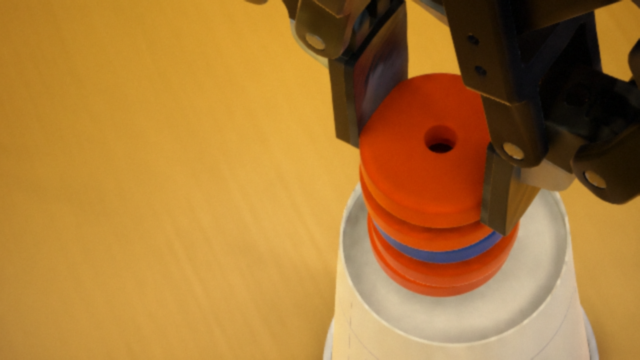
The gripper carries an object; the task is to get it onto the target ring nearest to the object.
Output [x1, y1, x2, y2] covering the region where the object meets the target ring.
[310, 0, 620, 310]
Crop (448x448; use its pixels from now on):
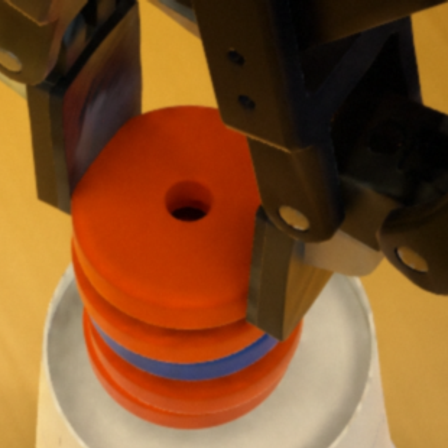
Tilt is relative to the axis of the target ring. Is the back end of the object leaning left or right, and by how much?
Right, 2°
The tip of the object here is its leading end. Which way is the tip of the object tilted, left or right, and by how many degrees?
Left, 2 degrees
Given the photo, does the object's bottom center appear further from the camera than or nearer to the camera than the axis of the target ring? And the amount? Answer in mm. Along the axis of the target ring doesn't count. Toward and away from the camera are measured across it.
0 mm
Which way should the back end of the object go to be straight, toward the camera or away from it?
Toward the camera, by 4°.
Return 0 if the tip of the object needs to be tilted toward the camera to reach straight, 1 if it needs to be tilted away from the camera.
1
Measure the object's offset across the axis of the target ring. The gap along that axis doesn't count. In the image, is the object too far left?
No
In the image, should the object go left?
Yes
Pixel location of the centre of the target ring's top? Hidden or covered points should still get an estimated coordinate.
(184, 238)
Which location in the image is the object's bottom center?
(188, 231)
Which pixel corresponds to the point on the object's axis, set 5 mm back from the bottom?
(188, 215)
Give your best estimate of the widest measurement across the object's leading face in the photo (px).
230
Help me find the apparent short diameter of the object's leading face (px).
199
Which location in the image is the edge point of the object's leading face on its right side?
(303, 225)
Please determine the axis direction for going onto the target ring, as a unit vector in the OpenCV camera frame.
[0.10, 0.42, 0.90]
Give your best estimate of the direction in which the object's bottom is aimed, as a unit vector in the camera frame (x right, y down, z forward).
[0.06, 0.48, 0.87]
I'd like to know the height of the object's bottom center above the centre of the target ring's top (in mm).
3
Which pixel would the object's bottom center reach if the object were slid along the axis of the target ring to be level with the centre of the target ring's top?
(188, 238)
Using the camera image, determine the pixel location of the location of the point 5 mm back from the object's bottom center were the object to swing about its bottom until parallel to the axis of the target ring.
(187, 217)
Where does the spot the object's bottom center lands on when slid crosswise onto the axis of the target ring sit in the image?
(184, 230)
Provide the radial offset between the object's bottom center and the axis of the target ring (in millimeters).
1
